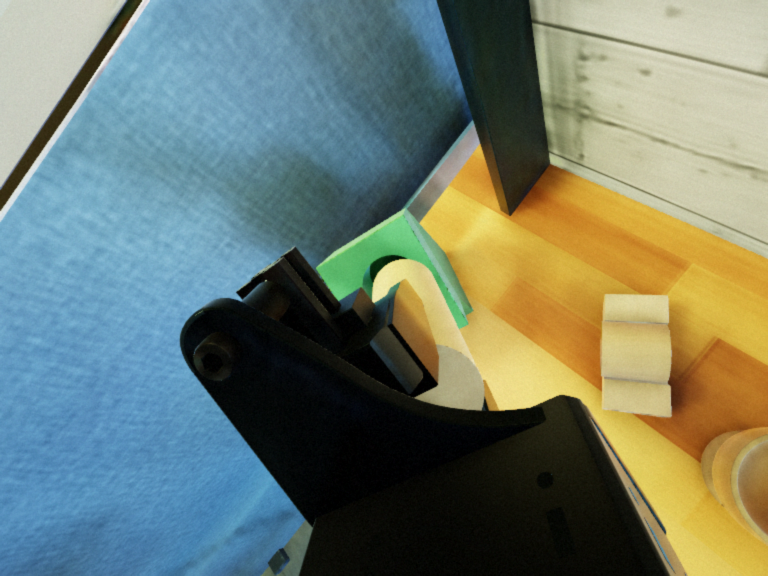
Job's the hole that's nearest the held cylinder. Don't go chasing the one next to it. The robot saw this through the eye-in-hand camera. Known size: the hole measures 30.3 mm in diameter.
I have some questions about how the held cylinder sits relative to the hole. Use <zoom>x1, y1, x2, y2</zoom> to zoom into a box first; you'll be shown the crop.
<zoom>350, 230, 500, 380</zoom>
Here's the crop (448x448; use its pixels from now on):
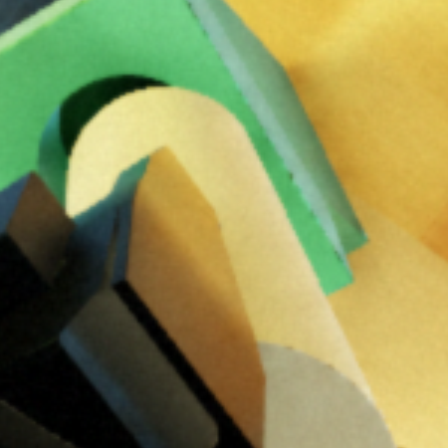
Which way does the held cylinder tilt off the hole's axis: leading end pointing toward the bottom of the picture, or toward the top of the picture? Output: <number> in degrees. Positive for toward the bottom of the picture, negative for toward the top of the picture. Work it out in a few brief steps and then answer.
Leading end at [163, 179]
10 mm back along its center line: [167, 200]
If it were straight, that would be at [161, 197]
The difference has a component of 2.5 px toward the bottom of the picture
At about 6.57 px/mm, that's 2.5 / 6.57 = 0.4 mm
Its tail end leans asin(0.4 / 10) = 2° that way, so its leading end points toward the top of the picture
Answer: -2
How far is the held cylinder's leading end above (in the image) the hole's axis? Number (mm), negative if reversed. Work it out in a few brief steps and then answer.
Leading end at [163, 179], hole at [128, 165]
Gap along the axis ≈ 11.9 mm
Pushed straight in, it lands at [165, 160]
Its miss has a component of 5.6 px toward the top of the picture
Scale that way ≈ 5.9 px/mm
Offset = 5.6 / 5.9 = 0.9 mm
Answer: 0.9
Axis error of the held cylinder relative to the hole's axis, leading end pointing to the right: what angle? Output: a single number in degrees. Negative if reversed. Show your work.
Leading end at [163, 179]
10 mm back along its center line: [167, 200]
If it were straight, that would be at [161, 197]
The difference has a component of 5.9 px to the right
At about 6.85 px/mm, that's 5.9 / 6.85 = 0.9 mm
Its tail end leans asin(0.9 / 10) = 5° that way, so its leading end points to the left
Answer: -5
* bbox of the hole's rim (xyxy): [37, 74, 221, 253]
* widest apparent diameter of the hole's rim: 184 px
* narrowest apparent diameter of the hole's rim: 177 px
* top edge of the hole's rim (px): [129, 74]
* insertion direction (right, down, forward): [0.08, -0.26, 0.96]
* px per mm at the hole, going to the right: 6.1
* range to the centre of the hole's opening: 19.7 cm
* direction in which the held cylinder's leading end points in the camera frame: [-0.01, -0.29, 0.96]
